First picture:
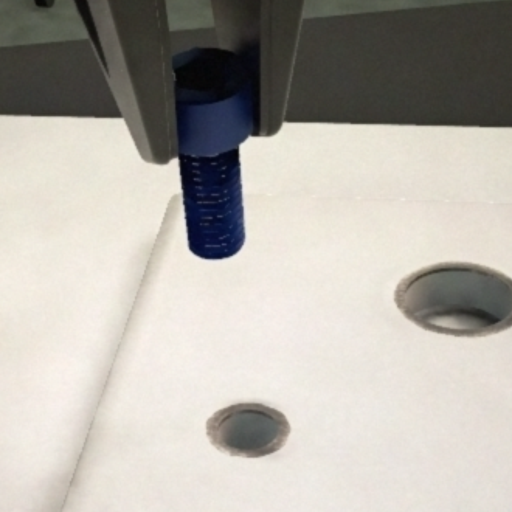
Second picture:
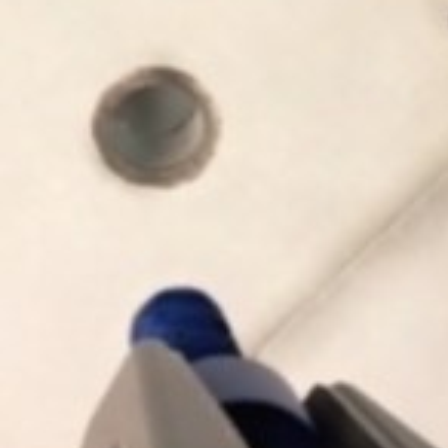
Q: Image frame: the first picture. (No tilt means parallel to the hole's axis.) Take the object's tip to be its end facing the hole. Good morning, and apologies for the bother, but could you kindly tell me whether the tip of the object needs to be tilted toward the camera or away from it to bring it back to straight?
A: Toward
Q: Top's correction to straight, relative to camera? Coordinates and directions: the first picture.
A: 9° away from the camera.
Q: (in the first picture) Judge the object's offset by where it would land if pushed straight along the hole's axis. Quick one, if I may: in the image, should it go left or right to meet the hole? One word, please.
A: right
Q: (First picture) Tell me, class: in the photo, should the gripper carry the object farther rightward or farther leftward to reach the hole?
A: It should carry it farther rightward.
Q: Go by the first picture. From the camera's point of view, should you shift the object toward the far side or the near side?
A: The near side
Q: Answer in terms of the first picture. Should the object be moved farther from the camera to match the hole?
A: No
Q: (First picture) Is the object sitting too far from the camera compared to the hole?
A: Yes
